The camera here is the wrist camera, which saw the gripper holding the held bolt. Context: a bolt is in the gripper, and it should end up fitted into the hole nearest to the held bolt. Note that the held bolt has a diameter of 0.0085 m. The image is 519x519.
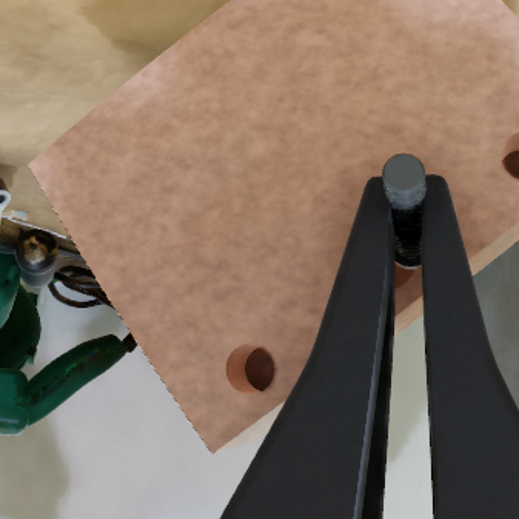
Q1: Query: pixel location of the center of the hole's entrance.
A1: [389, 263]
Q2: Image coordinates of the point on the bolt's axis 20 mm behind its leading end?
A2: [408, 217]
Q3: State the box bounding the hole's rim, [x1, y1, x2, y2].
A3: [362, 237, 415, 289]
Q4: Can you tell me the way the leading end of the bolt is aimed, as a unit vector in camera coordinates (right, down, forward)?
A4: [0.09, 0.28, 0.96]
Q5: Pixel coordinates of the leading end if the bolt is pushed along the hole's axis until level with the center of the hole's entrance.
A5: [416, 257]
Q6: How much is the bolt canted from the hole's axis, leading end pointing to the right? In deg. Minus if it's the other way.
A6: -3
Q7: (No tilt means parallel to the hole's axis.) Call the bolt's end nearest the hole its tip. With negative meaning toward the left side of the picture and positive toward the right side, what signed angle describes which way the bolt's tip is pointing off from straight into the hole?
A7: -3°
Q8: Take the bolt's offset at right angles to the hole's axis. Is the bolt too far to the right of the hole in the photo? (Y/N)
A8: Y
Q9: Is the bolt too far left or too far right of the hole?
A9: right
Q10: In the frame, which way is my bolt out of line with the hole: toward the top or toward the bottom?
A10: top
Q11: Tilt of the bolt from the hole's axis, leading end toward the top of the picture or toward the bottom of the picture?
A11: Down
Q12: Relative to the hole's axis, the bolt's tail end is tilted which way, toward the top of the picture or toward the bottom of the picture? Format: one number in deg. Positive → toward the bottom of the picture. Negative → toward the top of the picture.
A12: -6
